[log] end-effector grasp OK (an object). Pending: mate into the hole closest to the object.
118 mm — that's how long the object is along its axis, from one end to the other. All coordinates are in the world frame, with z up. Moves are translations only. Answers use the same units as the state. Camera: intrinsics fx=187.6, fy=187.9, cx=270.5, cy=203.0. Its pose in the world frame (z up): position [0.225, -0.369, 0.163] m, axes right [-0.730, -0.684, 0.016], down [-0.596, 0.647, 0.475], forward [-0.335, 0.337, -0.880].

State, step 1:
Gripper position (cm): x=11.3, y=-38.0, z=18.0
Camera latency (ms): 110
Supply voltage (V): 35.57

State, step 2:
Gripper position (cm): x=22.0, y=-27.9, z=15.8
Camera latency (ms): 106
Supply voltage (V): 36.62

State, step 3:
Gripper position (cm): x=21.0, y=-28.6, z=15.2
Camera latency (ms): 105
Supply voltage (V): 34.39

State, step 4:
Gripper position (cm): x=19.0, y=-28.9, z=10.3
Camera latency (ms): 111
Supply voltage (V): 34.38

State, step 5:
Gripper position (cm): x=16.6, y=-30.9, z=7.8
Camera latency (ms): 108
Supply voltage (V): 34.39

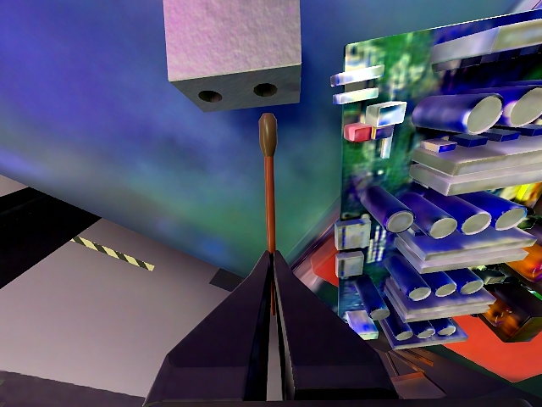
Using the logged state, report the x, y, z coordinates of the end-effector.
x=16.6, y=-30.9, z=7.8

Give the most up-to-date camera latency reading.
108 ms

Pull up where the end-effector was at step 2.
x=22.0, y=-27.9, z=15.8

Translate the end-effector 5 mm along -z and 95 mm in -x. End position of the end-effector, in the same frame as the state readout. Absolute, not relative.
x=7.1, y=-30.9, z=7.3

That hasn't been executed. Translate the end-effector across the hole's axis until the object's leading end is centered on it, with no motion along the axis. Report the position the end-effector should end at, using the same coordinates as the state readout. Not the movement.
x=16.6, y=-30.8, z=7.6
